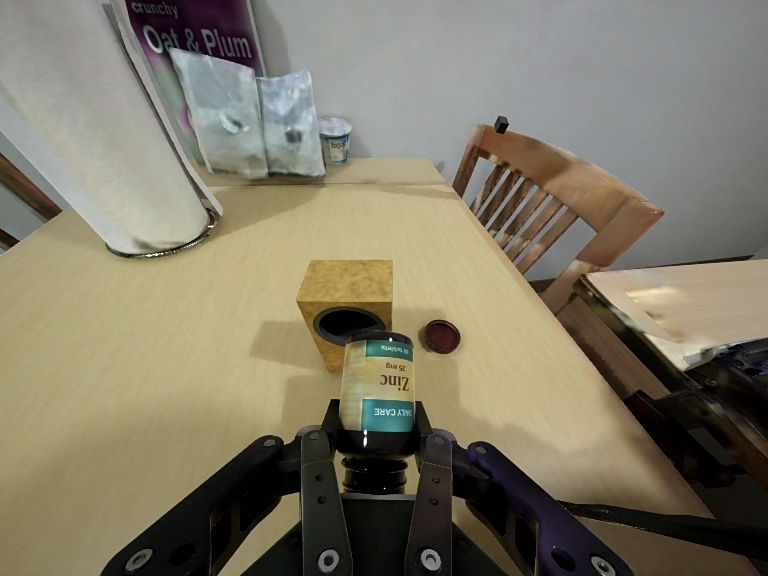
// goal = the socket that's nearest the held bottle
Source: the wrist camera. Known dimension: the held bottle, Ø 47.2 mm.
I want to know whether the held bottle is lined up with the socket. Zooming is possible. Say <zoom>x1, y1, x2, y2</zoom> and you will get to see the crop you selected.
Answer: <zoom>210, 230, 510, 530</zoom>
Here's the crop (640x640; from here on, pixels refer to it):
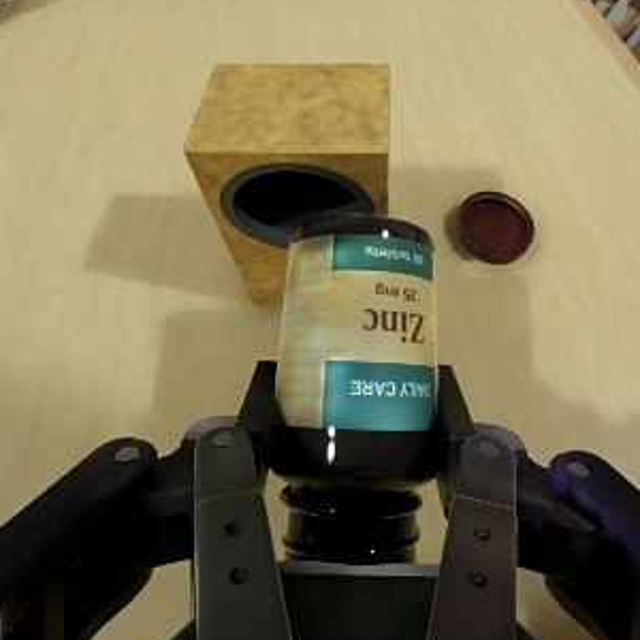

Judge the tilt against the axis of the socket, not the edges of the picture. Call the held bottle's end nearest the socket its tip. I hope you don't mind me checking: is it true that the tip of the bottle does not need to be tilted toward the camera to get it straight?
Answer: Yes

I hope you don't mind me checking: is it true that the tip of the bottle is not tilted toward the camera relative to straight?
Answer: No

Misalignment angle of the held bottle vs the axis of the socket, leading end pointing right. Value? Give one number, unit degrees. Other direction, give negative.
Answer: -2

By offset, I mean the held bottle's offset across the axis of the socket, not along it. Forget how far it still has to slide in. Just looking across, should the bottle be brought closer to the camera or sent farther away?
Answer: farther away

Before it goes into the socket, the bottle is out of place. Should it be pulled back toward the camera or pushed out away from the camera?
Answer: Pushed out

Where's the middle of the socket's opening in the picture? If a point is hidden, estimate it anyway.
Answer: (298, 211)

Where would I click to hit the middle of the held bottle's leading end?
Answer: (362, 233)

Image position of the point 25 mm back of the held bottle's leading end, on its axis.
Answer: (359, 312)

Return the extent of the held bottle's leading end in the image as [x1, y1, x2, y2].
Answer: [294, 211, 431, 250]

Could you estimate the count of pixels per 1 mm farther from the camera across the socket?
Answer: 1.5

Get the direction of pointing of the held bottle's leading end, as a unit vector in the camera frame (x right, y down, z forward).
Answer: [0.03, -0.88, 0.47]

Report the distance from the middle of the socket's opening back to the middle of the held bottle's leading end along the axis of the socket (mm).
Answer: 14

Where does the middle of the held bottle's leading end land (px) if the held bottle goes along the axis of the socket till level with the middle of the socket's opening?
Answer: (364, 197)

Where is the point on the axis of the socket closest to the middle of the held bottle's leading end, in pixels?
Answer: (292, 246)
